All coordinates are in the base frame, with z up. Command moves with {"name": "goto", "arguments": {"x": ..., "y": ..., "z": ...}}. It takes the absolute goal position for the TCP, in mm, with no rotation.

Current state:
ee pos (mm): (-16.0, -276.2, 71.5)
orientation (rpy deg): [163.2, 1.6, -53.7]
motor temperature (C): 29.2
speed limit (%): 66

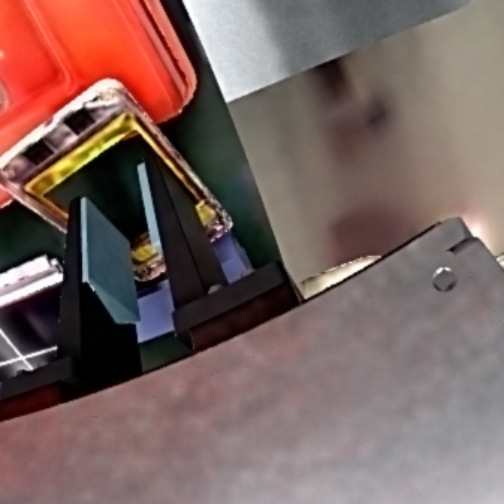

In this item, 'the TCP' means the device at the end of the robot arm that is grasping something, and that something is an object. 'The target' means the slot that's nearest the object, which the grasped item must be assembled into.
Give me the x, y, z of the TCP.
(-16.0, -276.2, 71.5)
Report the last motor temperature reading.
29.2 C
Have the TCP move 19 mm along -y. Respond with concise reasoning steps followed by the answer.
Now at (-16.0, -276.2, 71.5)
Move by (0.0, -19.0, 0.0)
x: -16.0 + 0.0 = -16.0
y: -276.2 - 19.0 = -295.2
z: 71.5 + 0.0 = 71.5
So: {"name": "goto", "arguments": {"x": -16.0, "y": -295.2, "z": 71.5}}
